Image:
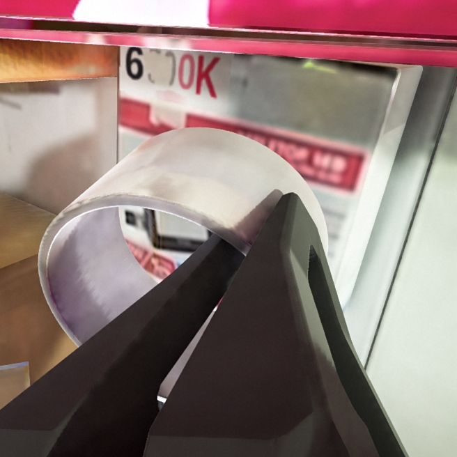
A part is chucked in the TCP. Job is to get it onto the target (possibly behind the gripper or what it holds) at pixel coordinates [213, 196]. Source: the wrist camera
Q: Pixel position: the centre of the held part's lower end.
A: (211, 235)

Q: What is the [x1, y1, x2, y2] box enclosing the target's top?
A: [114, 31, 401, 364]

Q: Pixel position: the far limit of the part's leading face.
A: (140, 271)

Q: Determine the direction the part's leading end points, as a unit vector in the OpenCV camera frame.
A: [0.36, -0.56, 0.74]

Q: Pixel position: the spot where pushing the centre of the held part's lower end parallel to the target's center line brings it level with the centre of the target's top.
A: (234, 222)

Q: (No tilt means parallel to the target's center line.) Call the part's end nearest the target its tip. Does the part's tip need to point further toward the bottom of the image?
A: Yes

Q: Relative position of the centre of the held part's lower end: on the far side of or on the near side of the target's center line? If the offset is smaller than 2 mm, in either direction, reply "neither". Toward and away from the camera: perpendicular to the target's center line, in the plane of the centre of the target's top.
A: near side

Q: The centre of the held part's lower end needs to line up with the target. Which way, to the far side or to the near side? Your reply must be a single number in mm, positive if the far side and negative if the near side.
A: 4

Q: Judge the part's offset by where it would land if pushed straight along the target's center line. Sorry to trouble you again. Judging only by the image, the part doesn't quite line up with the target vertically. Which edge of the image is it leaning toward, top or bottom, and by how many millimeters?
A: Bottom, 13 mm

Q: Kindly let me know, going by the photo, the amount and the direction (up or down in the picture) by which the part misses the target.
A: Down, 13 mm

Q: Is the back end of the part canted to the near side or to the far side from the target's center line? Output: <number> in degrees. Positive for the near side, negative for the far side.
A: 5
